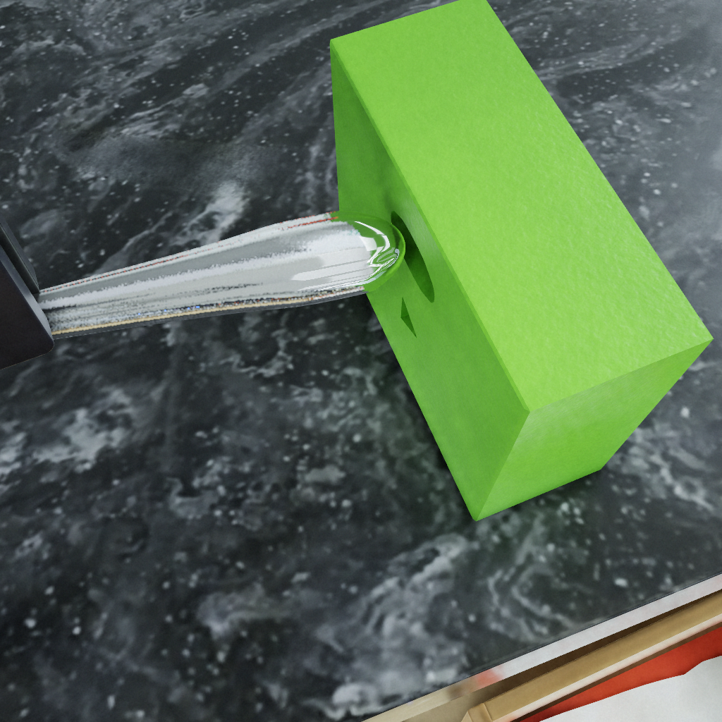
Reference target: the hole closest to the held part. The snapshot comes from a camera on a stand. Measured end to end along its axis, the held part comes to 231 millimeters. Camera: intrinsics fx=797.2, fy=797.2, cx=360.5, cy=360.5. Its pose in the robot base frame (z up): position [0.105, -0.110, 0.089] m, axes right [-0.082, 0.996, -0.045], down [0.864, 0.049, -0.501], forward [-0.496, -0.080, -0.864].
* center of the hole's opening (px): (412, 256)
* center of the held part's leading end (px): (402, 240)
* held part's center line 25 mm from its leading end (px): (299, 263)
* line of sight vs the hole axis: 75°

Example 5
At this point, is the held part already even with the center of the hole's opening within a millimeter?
yes
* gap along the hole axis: 0.5 mm
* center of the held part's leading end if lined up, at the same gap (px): (410, 256)
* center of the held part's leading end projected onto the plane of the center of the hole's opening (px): (404, 239)

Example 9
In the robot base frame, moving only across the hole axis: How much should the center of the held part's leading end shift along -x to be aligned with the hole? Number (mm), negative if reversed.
-3.7

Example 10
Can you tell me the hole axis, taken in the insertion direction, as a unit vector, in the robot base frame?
[-0.45, 0.89, 0.00]

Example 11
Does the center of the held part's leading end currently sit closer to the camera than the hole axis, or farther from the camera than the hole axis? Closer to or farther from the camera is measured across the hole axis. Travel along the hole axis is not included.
farther

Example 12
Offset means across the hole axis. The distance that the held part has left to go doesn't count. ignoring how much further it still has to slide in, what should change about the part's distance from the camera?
make it closer

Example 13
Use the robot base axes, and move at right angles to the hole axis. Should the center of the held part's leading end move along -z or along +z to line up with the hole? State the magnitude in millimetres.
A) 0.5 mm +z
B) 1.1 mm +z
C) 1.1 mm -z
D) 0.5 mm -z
C

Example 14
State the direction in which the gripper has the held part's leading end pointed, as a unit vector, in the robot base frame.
[-0.45, 0.87, -0.19]

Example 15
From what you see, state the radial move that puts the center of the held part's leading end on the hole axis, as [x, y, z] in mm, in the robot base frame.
[3.7, 1.9, -1.1]

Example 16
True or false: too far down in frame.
False

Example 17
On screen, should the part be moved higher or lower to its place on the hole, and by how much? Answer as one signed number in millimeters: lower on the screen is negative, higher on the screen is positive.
-4.1 mm

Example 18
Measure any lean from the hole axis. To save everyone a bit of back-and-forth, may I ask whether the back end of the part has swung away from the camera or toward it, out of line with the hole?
Toward
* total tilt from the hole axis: 11°
